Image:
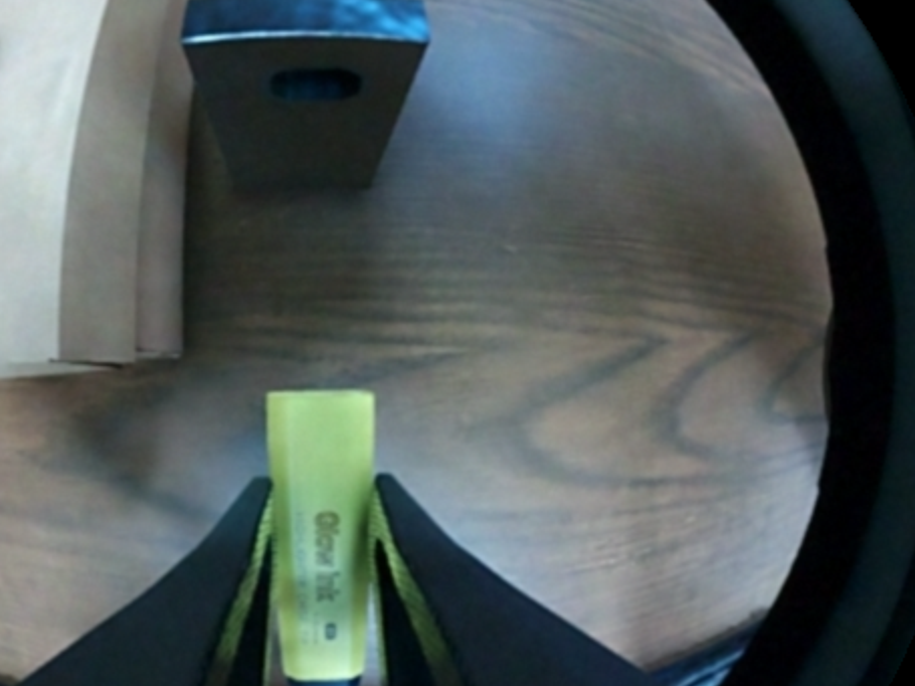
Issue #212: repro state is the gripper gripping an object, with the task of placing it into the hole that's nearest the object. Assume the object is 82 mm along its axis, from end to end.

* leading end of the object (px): [320, 393]
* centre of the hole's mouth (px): [315, 84]
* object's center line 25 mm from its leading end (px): [321, 499]
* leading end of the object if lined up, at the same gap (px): [321, 391]
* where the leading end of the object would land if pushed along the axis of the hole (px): [314, 68]
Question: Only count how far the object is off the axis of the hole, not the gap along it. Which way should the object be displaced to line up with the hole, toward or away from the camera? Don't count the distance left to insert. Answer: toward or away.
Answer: away
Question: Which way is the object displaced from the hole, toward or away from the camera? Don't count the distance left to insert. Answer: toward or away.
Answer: toward
